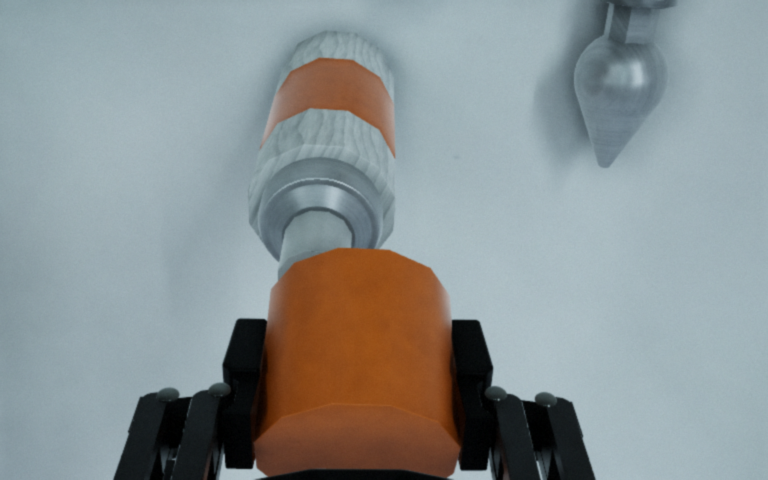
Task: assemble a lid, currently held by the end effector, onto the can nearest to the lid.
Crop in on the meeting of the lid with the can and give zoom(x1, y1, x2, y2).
zoom(190, 70, 600, 480)
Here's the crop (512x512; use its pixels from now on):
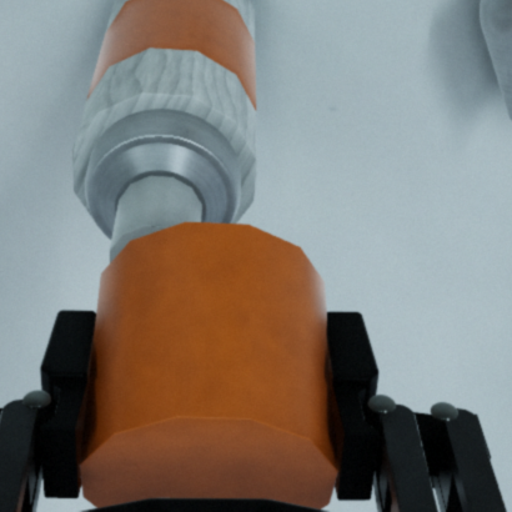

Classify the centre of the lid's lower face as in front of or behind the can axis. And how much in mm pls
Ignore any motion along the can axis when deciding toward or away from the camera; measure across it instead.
in front, 3 mm

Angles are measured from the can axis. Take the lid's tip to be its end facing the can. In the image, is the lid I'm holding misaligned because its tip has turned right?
No

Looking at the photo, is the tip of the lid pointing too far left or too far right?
It's pointing too far left.

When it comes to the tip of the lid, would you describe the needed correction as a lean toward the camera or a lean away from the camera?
Away

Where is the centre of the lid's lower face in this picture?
x=212, y=295

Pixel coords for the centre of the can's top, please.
x=153, y=263

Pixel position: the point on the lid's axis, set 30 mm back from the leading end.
x=209, y=432

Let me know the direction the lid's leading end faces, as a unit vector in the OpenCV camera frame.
[0.00, -0.74, 0.68]

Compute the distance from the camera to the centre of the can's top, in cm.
21.0 cm

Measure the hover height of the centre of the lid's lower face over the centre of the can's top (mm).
12 mm

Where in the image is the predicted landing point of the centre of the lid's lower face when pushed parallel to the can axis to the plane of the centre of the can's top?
x=213, y=257

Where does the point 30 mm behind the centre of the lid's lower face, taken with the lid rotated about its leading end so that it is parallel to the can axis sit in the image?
x=207, y=404

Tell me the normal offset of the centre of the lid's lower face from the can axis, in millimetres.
12 mm
